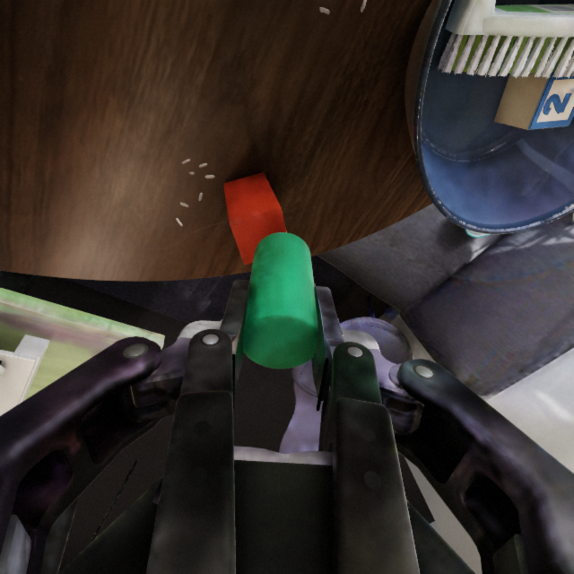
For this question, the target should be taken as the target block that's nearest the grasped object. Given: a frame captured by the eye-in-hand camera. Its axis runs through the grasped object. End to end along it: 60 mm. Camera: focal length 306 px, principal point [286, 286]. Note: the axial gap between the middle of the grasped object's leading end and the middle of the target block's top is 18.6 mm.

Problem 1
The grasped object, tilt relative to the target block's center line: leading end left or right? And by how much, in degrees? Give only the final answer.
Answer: Right, 11°
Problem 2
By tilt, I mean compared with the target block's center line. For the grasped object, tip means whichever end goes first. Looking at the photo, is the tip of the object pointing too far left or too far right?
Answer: It's pointing too far right.
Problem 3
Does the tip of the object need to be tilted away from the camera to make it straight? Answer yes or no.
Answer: no
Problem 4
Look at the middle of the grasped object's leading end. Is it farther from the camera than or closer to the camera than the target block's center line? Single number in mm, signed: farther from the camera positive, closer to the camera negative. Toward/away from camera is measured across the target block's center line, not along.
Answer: 4.0
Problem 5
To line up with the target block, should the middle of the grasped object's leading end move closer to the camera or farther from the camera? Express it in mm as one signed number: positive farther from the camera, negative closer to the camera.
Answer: -4.0
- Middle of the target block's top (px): [261, 237]
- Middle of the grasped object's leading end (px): [282, 256]
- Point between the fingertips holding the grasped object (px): [281, 303]
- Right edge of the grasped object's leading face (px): [309, 250]
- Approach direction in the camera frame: [-0.21, -0.60, 0.78]
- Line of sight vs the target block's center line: 29°
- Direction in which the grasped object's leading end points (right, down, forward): [0.00, -0.60, 0.80]
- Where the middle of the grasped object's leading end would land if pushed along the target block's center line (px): [275, 239]
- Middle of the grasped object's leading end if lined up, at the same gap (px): [267, 255]
